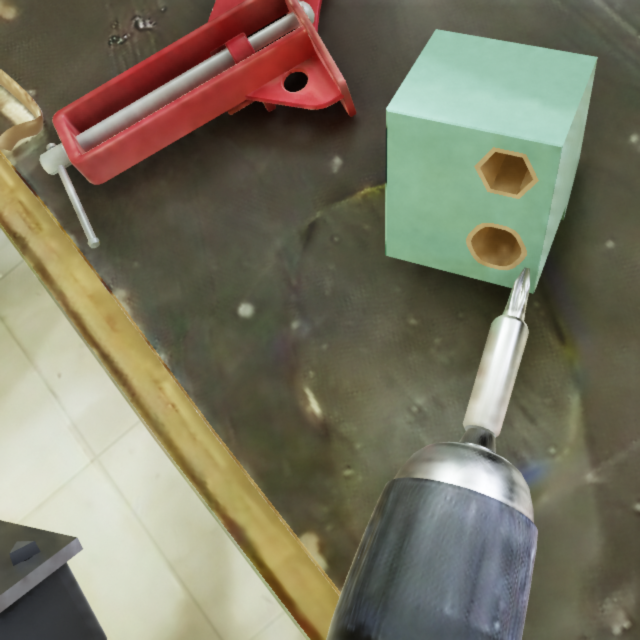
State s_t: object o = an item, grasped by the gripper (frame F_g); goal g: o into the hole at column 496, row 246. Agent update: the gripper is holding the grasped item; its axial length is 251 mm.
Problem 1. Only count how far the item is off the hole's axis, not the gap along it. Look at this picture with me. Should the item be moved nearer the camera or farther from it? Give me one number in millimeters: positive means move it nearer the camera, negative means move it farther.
+0.8 mm

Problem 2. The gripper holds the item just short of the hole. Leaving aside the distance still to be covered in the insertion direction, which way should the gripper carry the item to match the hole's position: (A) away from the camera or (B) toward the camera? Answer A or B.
B

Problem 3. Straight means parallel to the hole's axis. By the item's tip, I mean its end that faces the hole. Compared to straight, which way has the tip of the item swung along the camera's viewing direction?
Toward the camera

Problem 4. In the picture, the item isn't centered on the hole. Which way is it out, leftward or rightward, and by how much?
Rightward, 9.9 mm

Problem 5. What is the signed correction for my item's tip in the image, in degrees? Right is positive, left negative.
5°

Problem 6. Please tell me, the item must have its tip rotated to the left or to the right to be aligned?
To the right.
